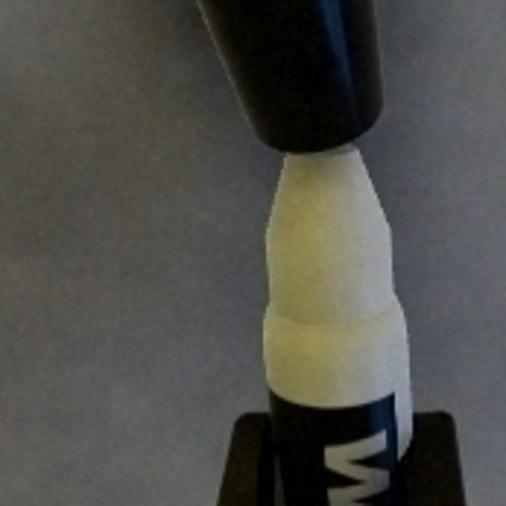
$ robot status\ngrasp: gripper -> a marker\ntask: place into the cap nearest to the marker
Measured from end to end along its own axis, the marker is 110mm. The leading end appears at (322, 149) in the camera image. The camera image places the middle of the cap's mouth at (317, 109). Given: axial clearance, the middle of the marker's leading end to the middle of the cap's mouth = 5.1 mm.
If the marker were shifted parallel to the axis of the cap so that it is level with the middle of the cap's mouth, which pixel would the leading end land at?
(312, 114)
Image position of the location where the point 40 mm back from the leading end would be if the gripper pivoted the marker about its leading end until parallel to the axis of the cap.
(379, 356)
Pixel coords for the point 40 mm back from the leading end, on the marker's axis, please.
(343, 448)
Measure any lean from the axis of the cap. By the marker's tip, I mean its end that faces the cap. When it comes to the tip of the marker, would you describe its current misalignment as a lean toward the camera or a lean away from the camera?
Away
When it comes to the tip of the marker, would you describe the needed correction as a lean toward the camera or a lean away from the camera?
Toward
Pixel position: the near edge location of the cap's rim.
(327, 147)
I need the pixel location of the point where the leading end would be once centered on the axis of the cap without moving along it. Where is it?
(326, 145)
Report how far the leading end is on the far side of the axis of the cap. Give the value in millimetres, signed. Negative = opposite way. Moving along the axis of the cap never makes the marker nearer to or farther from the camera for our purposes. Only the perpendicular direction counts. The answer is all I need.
-1
